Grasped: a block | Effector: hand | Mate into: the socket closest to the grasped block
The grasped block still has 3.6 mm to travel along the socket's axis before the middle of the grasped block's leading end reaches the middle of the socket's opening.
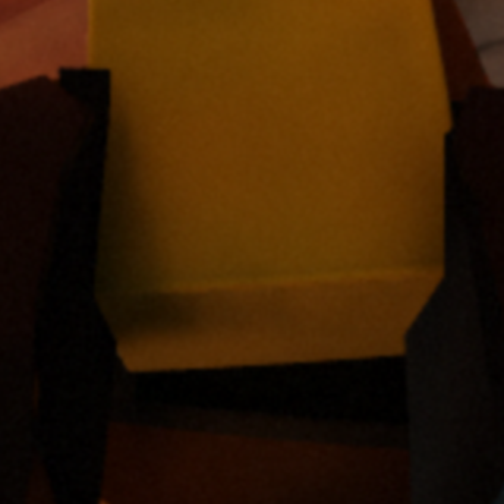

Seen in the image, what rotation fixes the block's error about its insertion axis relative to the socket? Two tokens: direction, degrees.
clockwise 10

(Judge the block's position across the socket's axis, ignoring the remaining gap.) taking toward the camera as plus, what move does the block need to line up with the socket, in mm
+2 mm

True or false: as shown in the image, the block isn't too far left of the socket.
False

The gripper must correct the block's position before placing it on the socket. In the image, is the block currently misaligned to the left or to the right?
To the left

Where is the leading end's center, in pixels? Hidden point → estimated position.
x=260, y=232

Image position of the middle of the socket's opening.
x=278, y=261

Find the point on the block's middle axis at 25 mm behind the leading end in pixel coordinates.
x=269, y=131

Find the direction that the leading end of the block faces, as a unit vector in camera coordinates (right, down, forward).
[-0.02, 0.41, 0.91]

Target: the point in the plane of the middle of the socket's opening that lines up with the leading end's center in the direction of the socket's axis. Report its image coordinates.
x=261, y=242

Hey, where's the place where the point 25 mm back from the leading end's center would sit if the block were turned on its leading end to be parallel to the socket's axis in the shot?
x=247, y=134

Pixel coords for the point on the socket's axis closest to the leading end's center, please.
x=277, y=251
